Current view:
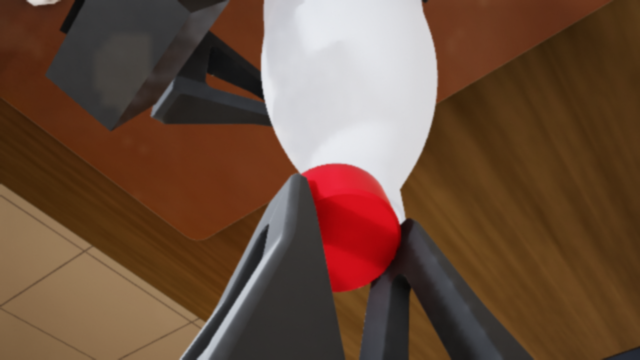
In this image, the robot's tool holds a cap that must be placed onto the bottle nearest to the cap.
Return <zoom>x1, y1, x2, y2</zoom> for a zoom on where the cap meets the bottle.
<zoom>180, 30, 490, 340</zoom>
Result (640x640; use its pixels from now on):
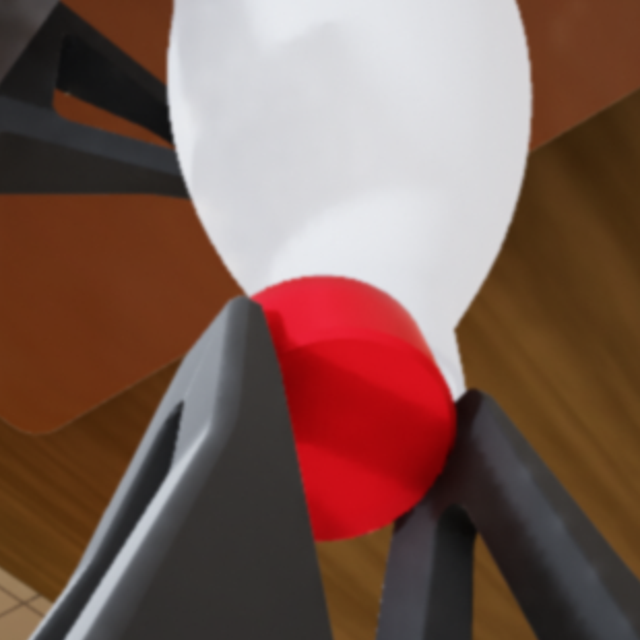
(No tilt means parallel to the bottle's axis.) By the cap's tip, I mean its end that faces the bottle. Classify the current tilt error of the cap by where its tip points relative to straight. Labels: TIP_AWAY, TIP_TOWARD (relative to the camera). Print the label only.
TIP_AWAY
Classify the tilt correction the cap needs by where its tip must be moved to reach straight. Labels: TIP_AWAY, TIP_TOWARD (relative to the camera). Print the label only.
TIP_TOWARD
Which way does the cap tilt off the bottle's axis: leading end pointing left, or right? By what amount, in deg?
left, 8.4 degrees
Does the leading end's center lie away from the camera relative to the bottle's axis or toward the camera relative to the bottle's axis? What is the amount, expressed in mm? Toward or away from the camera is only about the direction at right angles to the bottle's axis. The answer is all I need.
toward, 11.7 mm
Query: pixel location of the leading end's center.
(314, 380)
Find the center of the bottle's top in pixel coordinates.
(380, 401)
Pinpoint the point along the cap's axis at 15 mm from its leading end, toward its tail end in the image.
(334, 442)
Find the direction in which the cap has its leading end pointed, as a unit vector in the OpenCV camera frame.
[-0.14, -0.44, 0.89]
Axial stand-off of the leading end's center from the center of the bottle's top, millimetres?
7.1 mm
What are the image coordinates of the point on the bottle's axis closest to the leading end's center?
(384, 437)
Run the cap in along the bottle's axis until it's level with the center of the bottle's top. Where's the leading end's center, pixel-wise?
(312, 345)
